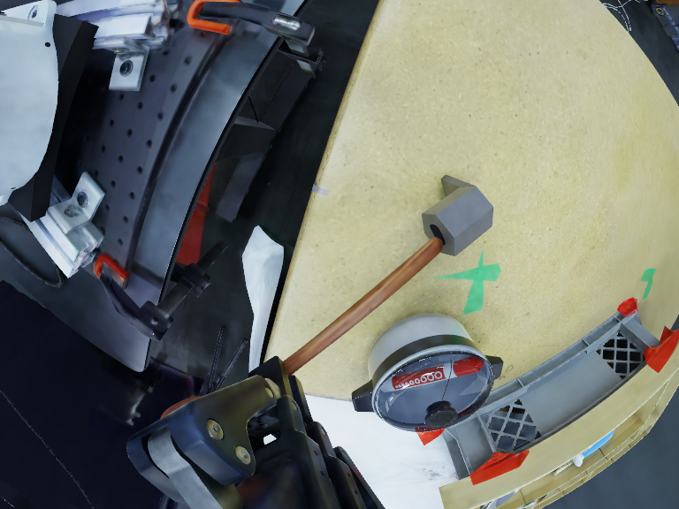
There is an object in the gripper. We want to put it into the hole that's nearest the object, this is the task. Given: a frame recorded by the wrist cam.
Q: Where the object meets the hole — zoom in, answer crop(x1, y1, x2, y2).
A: crop(380, 200, 480, 300)
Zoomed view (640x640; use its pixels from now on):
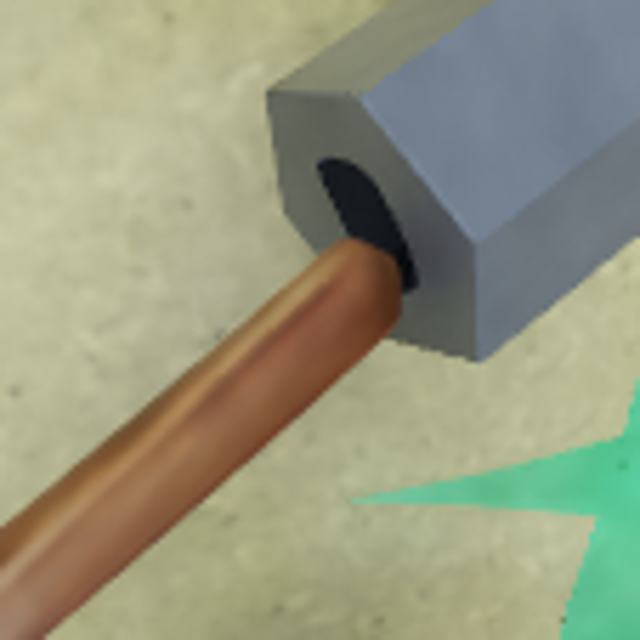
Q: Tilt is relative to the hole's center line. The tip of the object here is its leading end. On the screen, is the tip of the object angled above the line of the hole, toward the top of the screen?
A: Yes
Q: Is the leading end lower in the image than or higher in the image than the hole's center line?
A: Lower
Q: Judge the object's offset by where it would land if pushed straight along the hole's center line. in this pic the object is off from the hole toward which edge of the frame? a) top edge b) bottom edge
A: b
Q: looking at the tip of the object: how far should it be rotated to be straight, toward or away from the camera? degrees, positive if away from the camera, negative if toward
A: -7°
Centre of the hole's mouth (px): x=370, y=226
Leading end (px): x=390, y=263
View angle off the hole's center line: 64 degrees
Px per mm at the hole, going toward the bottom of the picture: 9.3
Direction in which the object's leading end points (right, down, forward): [0.77, -0.58, 0.27]
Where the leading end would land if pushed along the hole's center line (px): x=394, y=260
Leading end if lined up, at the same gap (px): x=367, y=229
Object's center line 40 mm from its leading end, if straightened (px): x=101, y=475
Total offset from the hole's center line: 4 mm
